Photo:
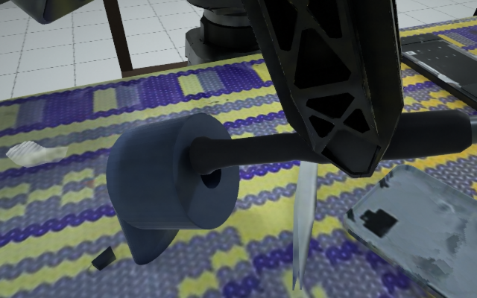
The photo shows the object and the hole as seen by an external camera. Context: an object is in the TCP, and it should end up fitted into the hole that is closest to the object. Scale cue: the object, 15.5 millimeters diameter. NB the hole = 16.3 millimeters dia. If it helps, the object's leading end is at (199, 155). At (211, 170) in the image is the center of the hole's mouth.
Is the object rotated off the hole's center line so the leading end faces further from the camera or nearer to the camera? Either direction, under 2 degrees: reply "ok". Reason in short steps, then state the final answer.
If it were straight, the object would be seen about 54° from end-on
It's seen about 55° from end-on
Its tail end leans 55 - 54 = 1° further from the camera, so its leading end points nearer to the camera
So: ok
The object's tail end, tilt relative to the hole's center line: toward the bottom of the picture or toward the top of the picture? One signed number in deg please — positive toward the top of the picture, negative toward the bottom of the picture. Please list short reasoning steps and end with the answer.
Leading end at (199, 155)
50 mm back along its center line: (321, 144)
If it were straight, that would be at (320, 139)
The difference has a component of 4.2 px toward the bottom of the picture
At about 2.99 px/mm, that's 4.2 / 2.99 = 1.4 mm
Its tail end leans asin(1.4 / 50) = 2° that way, so its leading end points toward the top of the picture
So: -2
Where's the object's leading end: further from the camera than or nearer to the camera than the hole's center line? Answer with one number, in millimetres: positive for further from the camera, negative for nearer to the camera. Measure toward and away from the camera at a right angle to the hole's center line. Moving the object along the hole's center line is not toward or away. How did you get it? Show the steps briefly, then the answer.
Leading end at (199, 155), hole at (211, 170)
Gap along the axis ≈ 3.0 mm
Pushed straight in, it lands at (193, 156)
Its miss has a component of 15.4 px nearer to the camera
Scale that way ≈ 1.39 px/mm
Offset = 15.4 / 1.39 = 11.1 mm
So: -11.1
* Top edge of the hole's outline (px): (208, 151)
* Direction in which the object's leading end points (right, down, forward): [-0.88, 0.09, 0.47]
